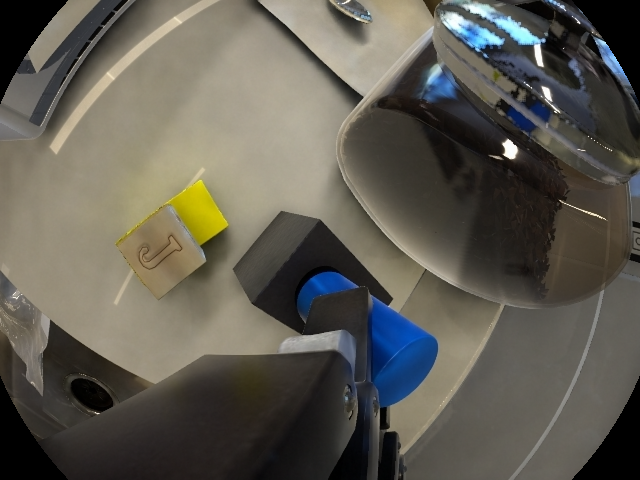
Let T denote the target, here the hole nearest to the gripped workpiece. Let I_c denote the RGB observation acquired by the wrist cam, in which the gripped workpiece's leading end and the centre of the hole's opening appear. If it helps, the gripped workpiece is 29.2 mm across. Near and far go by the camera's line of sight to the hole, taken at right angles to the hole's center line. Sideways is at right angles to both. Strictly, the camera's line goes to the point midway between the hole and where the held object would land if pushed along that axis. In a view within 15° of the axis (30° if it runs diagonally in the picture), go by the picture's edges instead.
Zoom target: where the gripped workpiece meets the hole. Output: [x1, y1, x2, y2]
[240, 240, 460, 460]
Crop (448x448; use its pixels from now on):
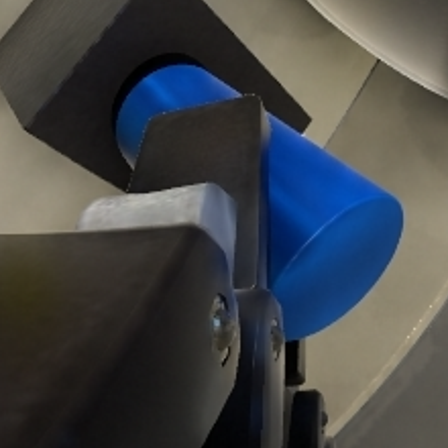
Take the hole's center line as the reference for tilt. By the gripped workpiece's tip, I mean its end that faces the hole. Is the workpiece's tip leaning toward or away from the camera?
It's leaning away from the camera.
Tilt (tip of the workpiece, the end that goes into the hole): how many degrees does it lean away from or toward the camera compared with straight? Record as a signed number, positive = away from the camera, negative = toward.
2°
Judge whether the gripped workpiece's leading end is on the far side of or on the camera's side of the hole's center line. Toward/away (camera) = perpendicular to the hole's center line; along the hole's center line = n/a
camera's side
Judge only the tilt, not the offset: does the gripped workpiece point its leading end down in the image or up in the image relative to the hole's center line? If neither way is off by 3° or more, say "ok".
up
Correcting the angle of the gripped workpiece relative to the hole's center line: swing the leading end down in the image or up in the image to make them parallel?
down
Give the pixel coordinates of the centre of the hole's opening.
[165, 109]
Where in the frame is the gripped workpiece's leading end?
[171, 120]
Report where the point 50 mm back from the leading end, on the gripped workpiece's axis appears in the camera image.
[303, 241]
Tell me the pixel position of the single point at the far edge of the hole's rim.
[200, 135]
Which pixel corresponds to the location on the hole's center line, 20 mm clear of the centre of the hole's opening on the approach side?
[208, 141]
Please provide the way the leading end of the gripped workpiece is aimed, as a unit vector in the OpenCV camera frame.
[-0.42, -0.22, 0.88]
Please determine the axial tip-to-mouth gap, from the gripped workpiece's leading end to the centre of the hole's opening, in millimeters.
9 mm
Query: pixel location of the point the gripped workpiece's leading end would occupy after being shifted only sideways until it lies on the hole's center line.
[182, 122]
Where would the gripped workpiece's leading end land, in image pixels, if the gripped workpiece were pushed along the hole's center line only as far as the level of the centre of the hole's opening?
[154, 107]
